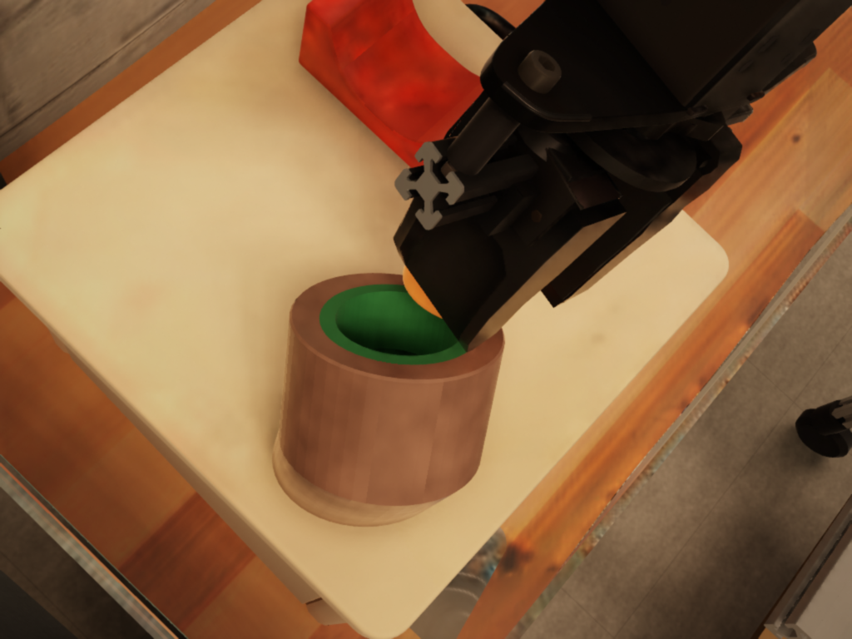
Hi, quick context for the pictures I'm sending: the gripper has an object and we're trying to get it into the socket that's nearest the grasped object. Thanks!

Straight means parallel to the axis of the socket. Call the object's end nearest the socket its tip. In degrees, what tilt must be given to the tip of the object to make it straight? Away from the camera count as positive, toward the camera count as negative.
-7°

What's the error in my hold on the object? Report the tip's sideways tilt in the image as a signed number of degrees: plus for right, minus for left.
-9°

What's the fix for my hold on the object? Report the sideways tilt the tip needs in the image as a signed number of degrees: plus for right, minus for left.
9°

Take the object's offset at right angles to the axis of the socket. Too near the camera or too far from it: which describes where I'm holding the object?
Too far from it.

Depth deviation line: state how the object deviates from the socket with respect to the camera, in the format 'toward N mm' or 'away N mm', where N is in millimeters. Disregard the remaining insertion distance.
away 8.7 mm

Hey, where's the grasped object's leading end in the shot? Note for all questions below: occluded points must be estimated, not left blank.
(458, 290)

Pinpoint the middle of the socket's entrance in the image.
(398, 321)

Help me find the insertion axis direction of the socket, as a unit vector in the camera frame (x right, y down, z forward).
[-0.14, 0.87, 0.47]

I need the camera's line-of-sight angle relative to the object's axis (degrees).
58

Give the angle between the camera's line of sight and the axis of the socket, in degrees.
61

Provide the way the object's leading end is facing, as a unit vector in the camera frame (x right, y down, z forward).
[-0.29, 0.77, 0.57]

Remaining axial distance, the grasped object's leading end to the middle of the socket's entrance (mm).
5.3 mm

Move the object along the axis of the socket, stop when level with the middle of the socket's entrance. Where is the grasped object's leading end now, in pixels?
(454, 311)
